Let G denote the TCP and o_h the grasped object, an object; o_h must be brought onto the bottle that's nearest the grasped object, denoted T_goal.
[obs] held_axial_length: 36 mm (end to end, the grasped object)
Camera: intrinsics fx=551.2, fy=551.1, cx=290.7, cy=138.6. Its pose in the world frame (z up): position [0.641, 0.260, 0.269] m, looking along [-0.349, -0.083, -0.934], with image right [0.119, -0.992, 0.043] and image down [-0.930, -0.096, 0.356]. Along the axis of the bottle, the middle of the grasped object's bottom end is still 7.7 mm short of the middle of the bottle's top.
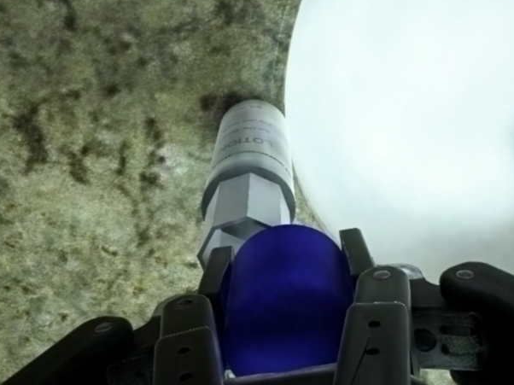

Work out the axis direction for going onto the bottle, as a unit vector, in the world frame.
[0.00, 0.00, -1.00]

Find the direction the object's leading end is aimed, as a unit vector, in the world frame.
[-0.02, -0.02, -1.00]

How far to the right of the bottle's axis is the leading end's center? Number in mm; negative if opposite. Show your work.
Leading end at x=289, y=276, bottle at x=245, y=258
Gap along the axis ≈ 7.7 mm
Pushed straight on, it lands at x=288, y=262
Its miss has a component of 43.4 px right
Scale that way ≈ 3.12 px/mm
Offset = 43.4 / 3.12 = 13.9 mm
=> 13.9

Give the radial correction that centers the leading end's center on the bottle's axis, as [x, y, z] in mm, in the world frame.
[-0.1, 14.0, 0.0]

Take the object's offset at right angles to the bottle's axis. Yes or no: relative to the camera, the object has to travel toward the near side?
Yes

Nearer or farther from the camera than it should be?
farther

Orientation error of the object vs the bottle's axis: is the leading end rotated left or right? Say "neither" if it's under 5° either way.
neither
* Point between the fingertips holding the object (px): x=289, y=265
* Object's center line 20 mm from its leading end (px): x=290, y=317
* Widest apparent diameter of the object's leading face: 117 px
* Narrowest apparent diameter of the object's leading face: 100 px
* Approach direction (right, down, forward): [-0.04, -0.36, 0.93]
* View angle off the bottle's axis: 33°
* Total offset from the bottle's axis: 14.0 mm
